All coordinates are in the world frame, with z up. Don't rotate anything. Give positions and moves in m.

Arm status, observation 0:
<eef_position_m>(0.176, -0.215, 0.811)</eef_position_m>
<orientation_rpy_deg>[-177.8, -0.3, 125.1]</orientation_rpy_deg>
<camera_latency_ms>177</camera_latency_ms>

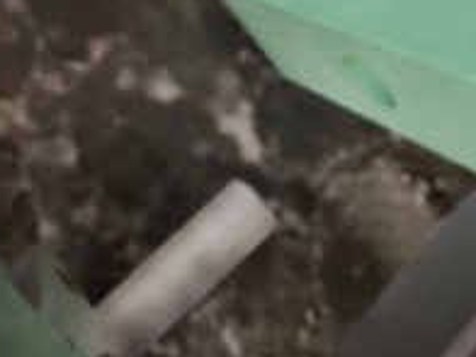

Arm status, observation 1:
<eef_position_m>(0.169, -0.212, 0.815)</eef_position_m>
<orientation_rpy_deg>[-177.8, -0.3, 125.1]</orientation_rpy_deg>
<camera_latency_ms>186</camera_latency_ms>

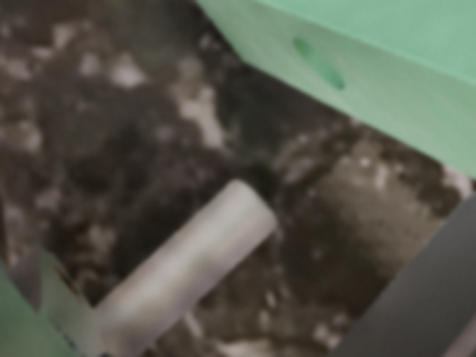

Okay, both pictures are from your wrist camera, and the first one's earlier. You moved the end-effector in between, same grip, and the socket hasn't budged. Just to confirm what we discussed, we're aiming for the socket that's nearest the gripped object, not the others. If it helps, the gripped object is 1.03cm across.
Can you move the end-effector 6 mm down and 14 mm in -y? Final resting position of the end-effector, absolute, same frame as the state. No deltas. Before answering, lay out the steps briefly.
Now at (0.169, -0.212, 0.815)
Move by (0.000, -0.014, -0.006)
x: 0.169 + 0.000 = 0.169
y: -0.212 - 0.014 = -0.226
z: 0.815 - 0.006 = 0.809
So: (0.169, -0.226, 0.809)
